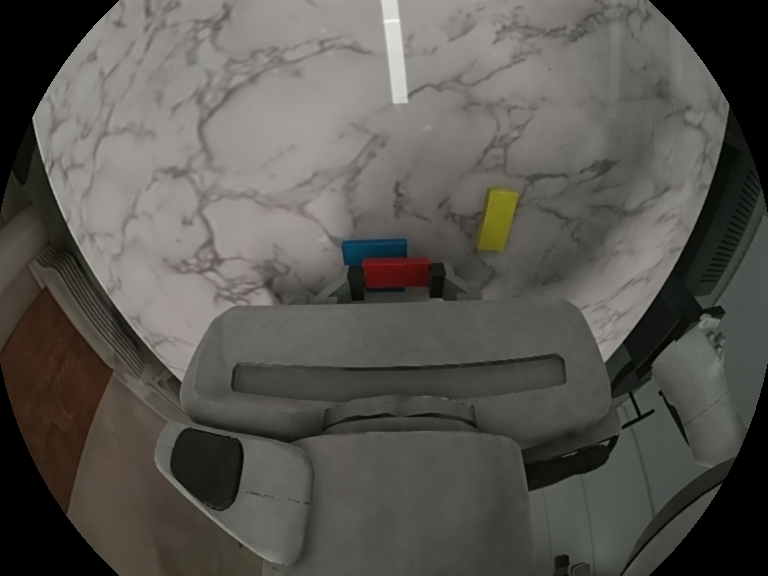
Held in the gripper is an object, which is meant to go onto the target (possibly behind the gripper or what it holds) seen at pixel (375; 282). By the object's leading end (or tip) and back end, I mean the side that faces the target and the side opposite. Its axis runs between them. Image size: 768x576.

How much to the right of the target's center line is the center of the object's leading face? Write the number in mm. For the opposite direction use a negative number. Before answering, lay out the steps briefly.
Leading end at (396, 269), target at (375, 282)
Gap along the axis ≈ 4.3 mm
Pushed straight on, it lands at (396, 265)
Its miss has a component of 20.7 px to the right
Scale that way ≈ 1.43 px/mm
Offset = 20.7 / 1.43 = 14.5 mm
=> 14.5
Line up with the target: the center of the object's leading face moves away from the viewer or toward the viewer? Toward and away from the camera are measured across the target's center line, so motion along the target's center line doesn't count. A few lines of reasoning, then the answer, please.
Leading end at (396, 269), target at (375, 282)
Gap along the axis ≈ 4.3 mm
Pushed straight on, it lands at (396, 265)
Its miss has a component of 17.4 px toward the viewer
Scale that way ≈ 1.1 px/mm
Offset = 17.4 / 1.1 = 15.8 mm
=> Away
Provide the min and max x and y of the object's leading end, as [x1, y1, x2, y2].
[363, 257, 429, 280]
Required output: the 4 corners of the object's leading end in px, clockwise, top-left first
(363, 258), (429, 257), (427, 279), (365, 280)
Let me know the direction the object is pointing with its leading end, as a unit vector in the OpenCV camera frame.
[0.02, -0.66, 0.75]
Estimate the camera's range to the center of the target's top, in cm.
19.4 cm
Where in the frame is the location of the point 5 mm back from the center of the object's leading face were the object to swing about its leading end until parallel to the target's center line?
(396, 274)
